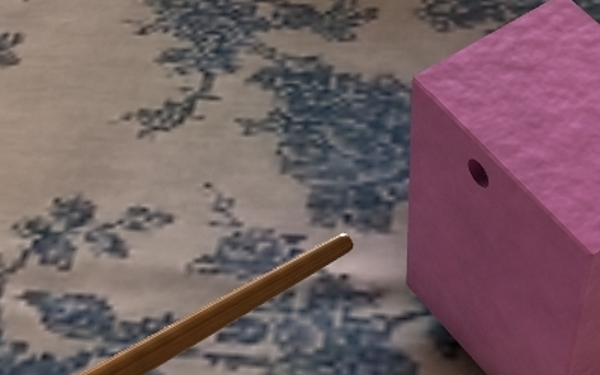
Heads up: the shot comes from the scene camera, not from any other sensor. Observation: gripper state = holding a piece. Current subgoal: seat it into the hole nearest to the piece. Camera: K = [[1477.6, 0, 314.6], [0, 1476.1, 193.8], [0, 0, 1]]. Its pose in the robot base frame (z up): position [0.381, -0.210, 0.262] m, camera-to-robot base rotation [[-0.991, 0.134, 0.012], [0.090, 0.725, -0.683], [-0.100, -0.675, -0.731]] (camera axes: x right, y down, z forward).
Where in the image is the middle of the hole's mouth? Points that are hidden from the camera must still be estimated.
[478, 173]
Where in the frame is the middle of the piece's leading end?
[349, 239]
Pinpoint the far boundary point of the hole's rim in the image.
[472, 176]
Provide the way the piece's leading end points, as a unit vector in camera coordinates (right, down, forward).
[0.86, -0.48, 0.19]
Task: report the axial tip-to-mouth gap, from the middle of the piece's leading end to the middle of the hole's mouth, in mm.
24.8 mm
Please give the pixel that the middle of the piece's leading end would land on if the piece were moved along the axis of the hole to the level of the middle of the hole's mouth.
[480, 162]
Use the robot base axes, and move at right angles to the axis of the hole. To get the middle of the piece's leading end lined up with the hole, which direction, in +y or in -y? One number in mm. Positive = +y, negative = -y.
-0.5
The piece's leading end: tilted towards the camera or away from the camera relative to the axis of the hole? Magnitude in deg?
Towards, 8 degrees
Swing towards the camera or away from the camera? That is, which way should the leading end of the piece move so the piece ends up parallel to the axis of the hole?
Away
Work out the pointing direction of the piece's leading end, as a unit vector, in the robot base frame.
[-0.91, -0.40, 0.10]
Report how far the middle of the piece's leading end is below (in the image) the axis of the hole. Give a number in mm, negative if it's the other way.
-1.3
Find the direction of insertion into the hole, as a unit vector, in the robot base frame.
[-0.87, -0.49, 0.00]
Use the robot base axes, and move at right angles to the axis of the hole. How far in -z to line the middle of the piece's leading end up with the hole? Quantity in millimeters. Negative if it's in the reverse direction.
2.9
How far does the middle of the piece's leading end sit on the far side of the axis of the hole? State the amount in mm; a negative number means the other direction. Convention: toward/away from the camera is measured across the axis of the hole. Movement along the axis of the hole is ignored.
-2.7
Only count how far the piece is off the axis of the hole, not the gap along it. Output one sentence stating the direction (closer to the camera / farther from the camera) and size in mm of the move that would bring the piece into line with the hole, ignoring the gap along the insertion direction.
Move it 2.7 mm farther from the camera.
